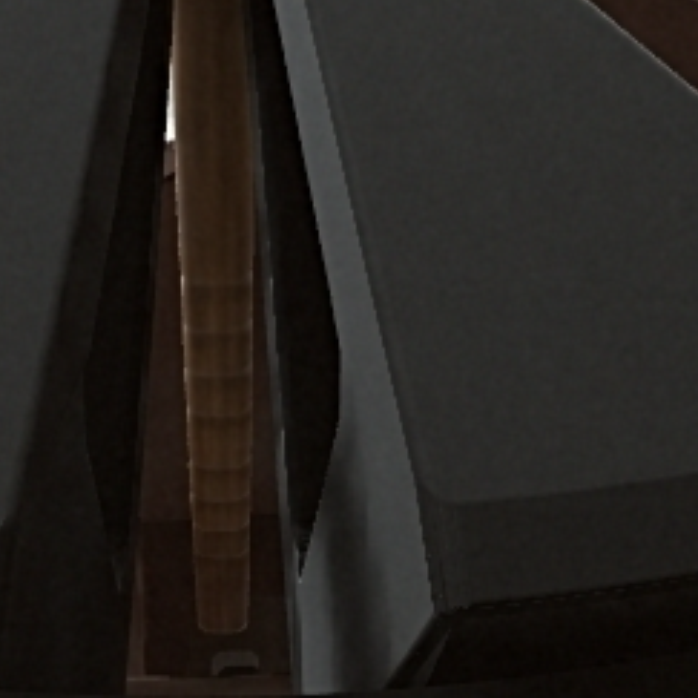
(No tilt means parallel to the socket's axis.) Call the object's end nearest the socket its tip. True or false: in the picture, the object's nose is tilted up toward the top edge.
False
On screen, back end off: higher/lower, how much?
Higher, 8°
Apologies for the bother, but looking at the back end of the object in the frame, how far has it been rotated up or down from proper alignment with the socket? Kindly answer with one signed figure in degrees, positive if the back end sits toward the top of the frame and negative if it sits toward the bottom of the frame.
+8°
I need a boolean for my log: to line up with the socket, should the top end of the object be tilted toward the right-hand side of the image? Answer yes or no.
no
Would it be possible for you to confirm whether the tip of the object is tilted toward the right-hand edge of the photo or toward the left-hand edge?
It is tilted toward the left-hand edge.
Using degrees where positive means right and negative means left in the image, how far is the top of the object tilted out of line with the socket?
4°
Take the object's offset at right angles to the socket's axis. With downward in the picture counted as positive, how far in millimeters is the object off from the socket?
+1.6 mm
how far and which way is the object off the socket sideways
1.4 mm right
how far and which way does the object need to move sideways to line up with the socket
1.4 mm left
